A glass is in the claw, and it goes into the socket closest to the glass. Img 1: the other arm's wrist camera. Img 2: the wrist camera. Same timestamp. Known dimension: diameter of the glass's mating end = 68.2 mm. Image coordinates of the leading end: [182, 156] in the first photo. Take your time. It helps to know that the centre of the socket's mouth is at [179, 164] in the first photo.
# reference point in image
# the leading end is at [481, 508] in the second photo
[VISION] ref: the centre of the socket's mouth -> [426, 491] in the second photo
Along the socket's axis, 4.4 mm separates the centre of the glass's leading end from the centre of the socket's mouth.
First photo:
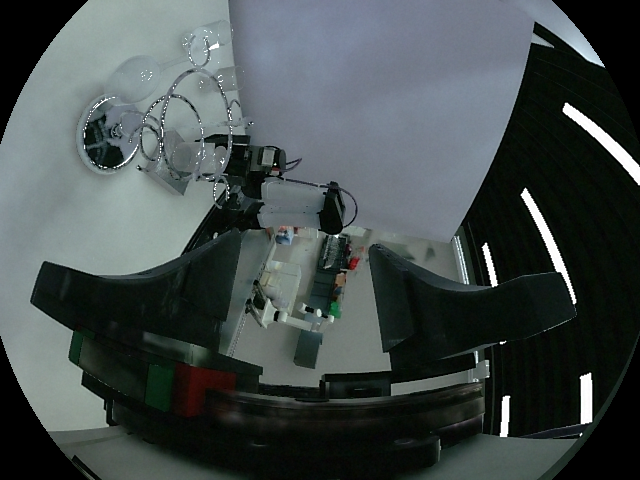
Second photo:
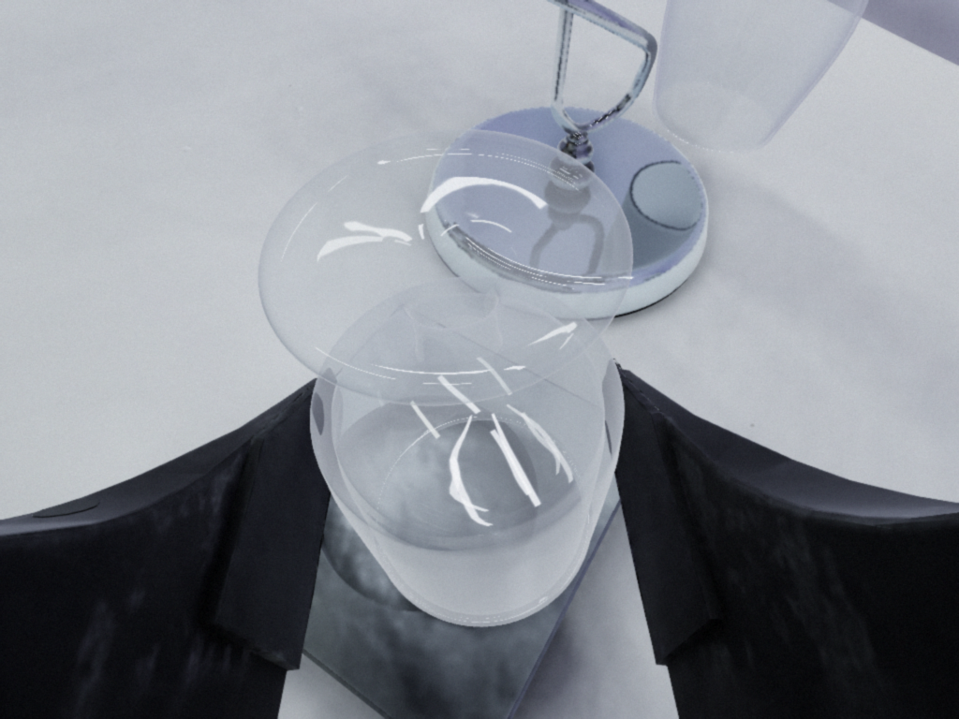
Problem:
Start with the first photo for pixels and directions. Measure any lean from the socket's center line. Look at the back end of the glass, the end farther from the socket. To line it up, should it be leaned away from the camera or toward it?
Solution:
Away
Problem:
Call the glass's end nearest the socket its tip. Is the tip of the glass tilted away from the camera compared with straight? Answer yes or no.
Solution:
yes
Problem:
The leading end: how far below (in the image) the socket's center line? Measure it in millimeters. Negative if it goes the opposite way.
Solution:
-17.6
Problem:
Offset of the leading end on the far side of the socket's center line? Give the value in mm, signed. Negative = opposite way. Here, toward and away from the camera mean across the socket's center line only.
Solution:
7.6
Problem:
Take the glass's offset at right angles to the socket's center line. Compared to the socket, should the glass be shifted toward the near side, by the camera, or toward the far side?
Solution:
Toward the near side, 7.6 mm.
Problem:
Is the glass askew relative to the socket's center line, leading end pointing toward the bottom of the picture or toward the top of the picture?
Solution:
up
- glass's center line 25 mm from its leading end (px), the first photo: [190, 157]
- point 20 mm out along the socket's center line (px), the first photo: [185, 164]
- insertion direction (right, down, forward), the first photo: [-0.98, -0.15, 0.12]
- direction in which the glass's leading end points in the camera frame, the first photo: [-0.97, -0.22, 0.12]
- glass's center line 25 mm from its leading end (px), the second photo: [477, 475]
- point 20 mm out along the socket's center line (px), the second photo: [422, 467]
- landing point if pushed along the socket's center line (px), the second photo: [481, 513]
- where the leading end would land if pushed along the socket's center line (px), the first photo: [181, 156]
